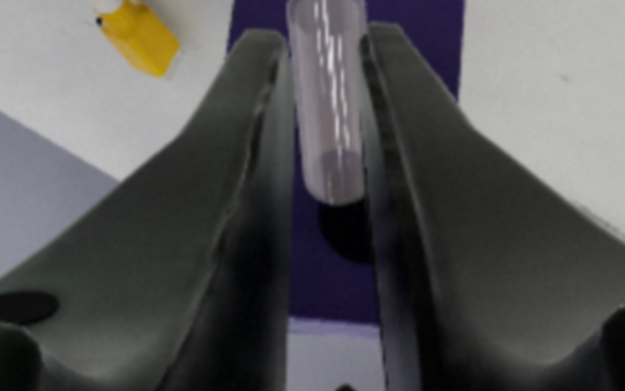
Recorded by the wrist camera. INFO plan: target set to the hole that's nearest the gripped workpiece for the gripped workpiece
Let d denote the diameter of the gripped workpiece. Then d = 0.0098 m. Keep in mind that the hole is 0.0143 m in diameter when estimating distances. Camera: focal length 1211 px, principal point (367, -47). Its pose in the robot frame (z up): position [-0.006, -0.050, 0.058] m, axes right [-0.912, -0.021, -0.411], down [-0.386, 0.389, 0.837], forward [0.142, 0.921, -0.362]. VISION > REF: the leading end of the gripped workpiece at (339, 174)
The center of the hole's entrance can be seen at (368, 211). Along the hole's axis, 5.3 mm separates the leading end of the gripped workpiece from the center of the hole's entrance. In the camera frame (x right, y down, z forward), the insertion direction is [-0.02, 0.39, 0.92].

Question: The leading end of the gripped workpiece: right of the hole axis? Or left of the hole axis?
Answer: left
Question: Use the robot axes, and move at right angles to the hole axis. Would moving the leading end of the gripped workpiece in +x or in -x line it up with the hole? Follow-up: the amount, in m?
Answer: -x, 0.0054 m
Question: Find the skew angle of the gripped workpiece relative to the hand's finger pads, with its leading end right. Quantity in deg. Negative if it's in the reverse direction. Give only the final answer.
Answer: 1
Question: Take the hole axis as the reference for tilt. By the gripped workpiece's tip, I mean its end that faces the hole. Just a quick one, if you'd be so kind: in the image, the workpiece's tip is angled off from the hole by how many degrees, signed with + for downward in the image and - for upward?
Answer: +21°
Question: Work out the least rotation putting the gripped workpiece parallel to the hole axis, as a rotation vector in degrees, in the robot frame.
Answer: [-18, 0, -11]
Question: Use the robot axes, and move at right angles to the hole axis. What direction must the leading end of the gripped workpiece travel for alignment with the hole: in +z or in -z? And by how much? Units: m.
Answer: +z, 0.0020 m
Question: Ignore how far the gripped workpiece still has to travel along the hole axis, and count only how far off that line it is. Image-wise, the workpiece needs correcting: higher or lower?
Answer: Lower
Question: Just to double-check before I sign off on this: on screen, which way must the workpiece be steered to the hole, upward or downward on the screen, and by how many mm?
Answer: Downward, 4.1 mm
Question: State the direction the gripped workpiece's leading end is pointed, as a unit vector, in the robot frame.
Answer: [-0.20, 0.93, 0.31]
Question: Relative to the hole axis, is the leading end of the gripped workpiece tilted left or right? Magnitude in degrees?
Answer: right, 3°
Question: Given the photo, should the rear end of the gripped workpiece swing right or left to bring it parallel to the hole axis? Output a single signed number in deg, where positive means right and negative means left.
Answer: 3
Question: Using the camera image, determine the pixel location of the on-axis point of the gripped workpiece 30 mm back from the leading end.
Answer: (328, 32)
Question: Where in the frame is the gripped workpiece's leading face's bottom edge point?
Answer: (338, 205)
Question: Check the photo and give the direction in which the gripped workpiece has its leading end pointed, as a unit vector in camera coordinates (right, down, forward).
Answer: [0.03, 0.70, 0.71]
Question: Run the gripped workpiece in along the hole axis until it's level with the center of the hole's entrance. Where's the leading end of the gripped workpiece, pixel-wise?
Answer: (339, 182)
